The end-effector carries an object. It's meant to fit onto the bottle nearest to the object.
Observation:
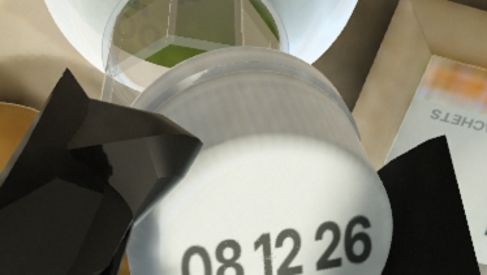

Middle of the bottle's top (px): (189, 118)
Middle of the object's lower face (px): (232, 153)
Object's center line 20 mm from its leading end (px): (266, 250)
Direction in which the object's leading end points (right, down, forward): [-0.19, -0.39, 0.90]
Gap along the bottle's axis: 8.5 mm
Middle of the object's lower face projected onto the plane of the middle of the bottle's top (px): (232, 117)
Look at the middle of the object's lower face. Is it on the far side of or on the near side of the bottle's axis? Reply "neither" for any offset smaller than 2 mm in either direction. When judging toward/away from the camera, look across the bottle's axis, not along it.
neither
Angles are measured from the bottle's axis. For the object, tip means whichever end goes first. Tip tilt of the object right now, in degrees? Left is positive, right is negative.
+10°
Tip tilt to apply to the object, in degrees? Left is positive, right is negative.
-10°
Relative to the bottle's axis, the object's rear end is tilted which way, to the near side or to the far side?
Near side
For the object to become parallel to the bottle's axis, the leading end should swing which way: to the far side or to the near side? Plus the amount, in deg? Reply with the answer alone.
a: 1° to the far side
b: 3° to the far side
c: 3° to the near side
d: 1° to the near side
c
